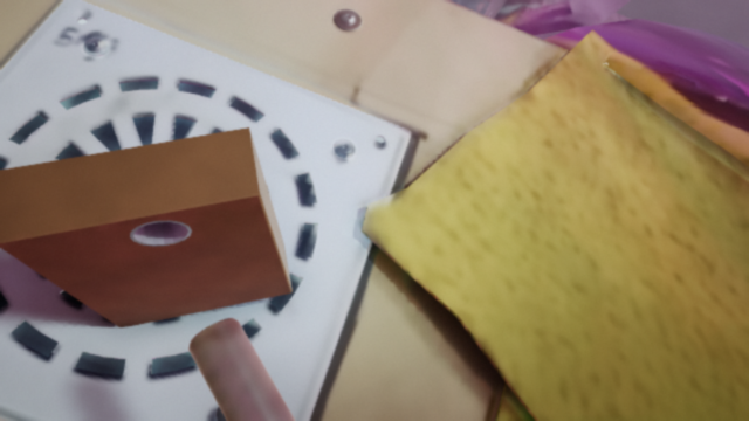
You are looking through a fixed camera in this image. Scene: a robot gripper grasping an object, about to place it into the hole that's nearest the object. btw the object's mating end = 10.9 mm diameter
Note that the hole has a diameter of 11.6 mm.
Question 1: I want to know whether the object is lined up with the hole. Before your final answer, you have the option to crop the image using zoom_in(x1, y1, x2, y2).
zoom_in(0, 61, 360, 421)
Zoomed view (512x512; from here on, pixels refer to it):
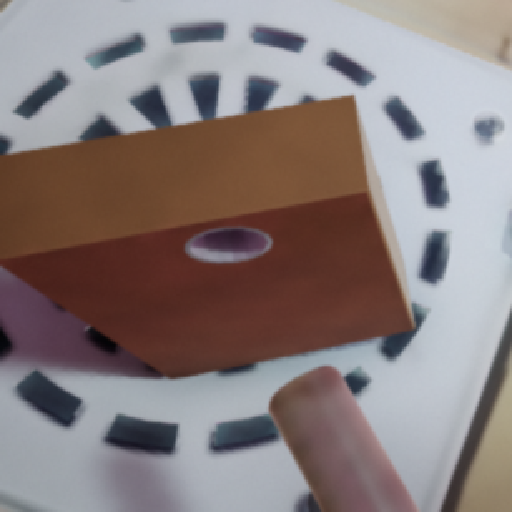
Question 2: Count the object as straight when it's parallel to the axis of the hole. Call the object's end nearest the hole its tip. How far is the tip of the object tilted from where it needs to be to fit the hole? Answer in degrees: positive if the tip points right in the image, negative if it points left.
-21.0°
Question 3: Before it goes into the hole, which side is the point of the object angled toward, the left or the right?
It's angled toward the left.
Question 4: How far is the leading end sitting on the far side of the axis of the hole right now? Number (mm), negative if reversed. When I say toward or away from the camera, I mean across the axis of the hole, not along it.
-6.7
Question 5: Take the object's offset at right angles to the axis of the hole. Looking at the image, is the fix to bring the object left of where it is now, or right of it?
The fix is to bring it left.
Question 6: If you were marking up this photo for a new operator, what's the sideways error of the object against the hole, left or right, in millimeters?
Right, 8.5 mm
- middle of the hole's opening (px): (229, 245)
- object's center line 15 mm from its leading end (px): (351, 476)
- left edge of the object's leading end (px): (264, 404)
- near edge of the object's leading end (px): (301, 372)
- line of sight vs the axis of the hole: 64.4 degrees
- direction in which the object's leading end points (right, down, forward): [-0.55, -0.79, 0.28]
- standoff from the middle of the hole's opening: 26.4 mm
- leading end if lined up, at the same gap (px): (241, 406)
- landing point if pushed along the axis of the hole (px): (283, 222)
